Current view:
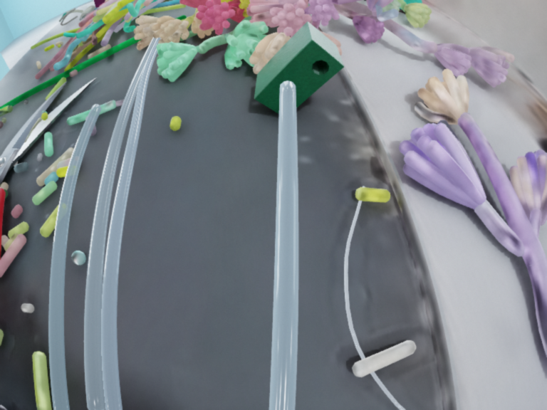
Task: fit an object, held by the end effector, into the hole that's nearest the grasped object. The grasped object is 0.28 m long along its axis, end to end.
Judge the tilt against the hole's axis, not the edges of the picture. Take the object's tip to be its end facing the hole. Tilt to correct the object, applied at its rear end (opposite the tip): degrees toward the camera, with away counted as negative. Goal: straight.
6°

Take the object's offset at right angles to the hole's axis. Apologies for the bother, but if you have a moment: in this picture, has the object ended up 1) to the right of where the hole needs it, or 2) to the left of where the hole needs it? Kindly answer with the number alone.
2

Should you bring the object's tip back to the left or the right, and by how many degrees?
The left, 2°

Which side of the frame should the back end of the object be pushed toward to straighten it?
Right

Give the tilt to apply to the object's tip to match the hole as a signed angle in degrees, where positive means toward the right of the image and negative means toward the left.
-2°
